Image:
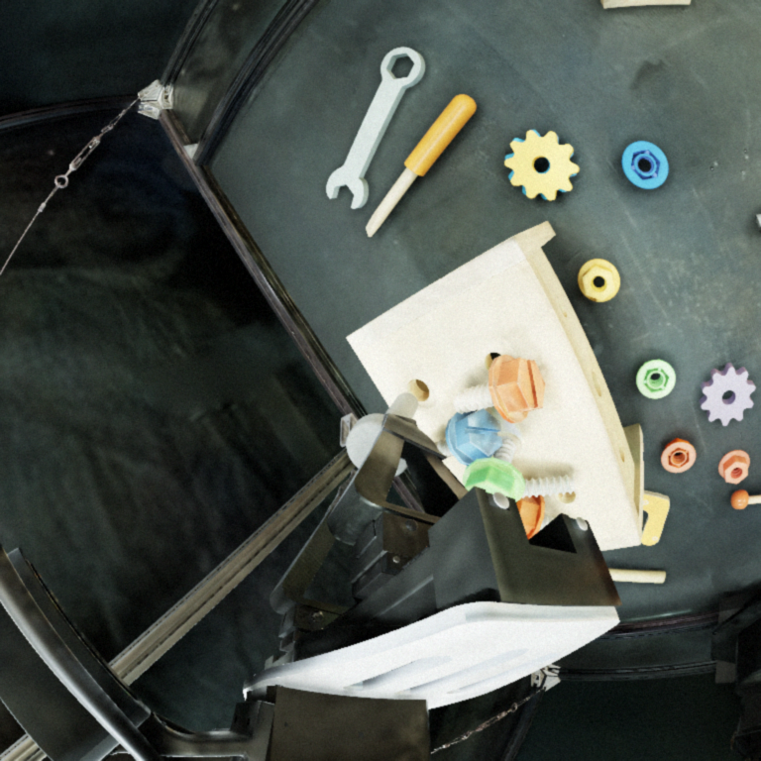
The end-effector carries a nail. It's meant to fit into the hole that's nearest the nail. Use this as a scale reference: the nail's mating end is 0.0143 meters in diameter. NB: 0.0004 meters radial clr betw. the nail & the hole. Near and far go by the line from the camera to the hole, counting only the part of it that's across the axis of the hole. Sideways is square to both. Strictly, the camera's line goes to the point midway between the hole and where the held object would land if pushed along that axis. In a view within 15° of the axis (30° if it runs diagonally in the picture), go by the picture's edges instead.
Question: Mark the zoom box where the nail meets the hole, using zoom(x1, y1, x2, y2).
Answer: zoom(340, 340, 440, 440)
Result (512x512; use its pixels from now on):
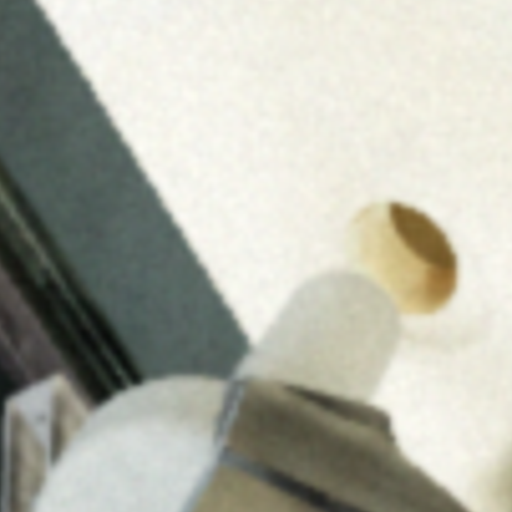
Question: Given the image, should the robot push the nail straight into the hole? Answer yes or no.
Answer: No. Tilt the nail's rear end 6° left and 13° to the far side, pivoting on its leading end. Shift the nail 3.9 mm to the near side. Then push it straight in.
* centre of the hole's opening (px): (401, 259)
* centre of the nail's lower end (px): (345, 322)
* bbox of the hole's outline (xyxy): [345, 202, 458, 314]
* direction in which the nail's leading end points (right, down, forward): [0.33, -0.38, 0.86]
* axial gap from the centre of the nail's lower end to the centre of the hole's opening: 10.7 mm
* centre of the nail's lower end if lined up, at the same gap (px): (359, 302)
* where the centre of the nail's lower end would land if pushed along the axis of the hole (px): (386, 279)
